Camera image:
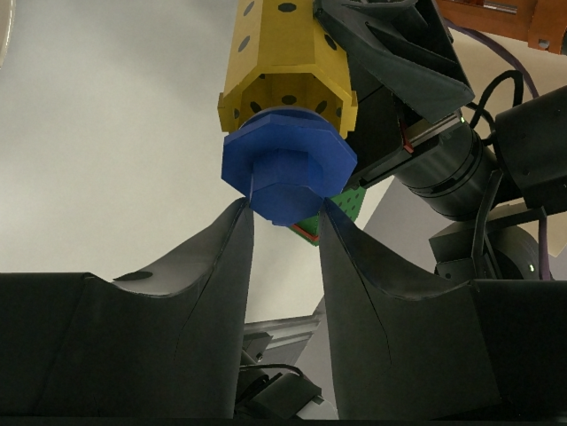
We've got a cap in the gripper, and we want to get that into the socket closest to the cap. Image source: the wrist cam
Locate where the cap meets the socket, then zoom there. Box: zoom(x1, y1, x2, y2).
zoom(140, 10, 370, 240)
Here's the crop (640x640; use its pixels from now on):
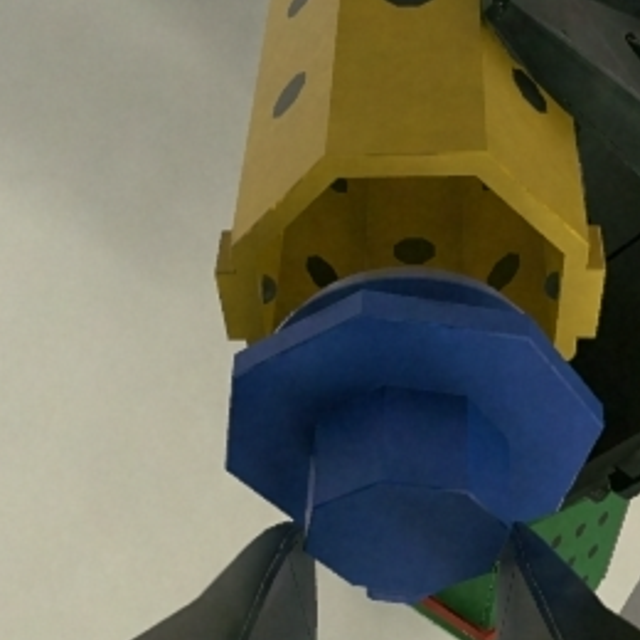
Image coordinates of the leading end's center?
[409, 361]
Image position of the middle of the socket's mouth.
[409, 307]
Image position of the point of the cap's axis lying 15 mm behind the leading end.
[407, 450]
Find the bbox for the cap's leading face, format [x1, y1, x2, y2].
[276, 261, 542, 442]
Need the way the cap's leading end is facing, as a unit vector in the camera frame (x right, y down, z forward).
[0.02, -0.86, 0.52]
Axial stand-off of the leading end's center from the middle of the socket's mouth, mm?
5.0 mm
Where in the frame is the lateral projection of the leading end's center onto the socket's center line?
[408, 333]
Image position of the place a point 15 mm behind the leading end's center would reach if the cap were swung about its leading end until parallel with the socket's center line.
[408, 444]
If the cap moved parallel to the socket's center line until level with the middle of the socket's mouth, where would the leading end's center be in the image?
[410, 335]
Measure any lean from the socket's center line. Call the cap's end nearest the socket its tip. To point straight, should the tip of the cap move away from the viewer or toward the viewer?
away
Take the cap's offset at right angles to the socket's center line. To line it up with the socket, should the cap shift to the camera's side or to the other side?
the camera's side
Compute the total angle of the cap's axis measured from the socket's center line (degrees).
5°
